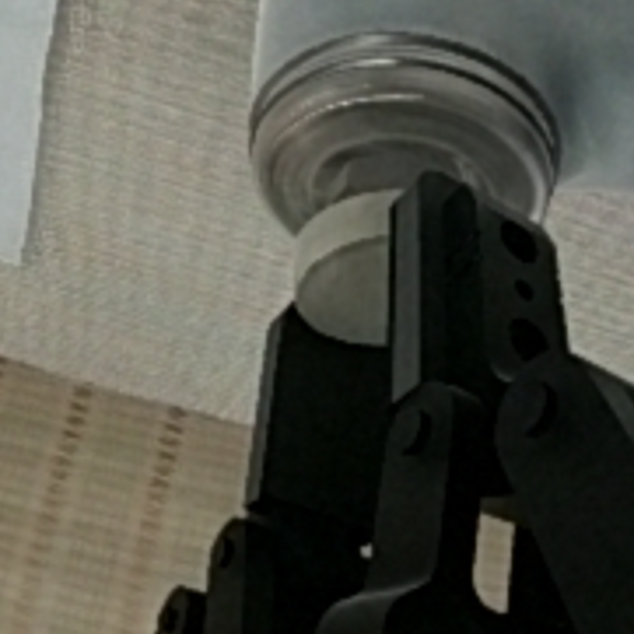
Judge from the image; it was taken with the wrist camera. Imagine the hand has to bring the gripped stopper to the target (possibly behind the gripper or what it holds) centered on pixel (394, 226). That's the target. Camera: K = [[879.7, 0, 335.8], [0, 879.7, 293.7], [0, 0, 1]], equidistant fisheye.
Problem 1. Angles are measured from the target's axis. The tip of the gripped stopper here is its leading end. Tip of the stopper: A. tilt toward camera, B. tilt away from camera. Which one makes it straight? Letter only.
A
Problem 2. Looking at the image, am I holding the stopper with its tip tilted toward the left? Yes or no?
Yes
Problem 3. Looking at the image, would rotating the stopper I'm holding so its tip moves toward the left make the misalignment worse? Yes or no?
Yes
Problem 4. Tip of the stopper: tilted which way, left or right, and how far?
11° to the left
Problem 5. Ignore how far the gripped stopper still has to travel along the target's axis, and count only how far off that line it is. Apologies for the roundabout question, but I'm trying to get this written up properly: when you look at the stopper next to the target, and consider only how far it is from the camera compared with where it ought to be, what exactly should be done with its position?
Move it farther from the camera
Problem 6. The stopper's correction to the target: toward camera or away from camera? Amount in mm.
Away from camera, 2.8 mm.
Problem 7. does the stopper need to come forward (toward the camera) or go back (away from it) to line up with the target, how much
back, 2.8 mm
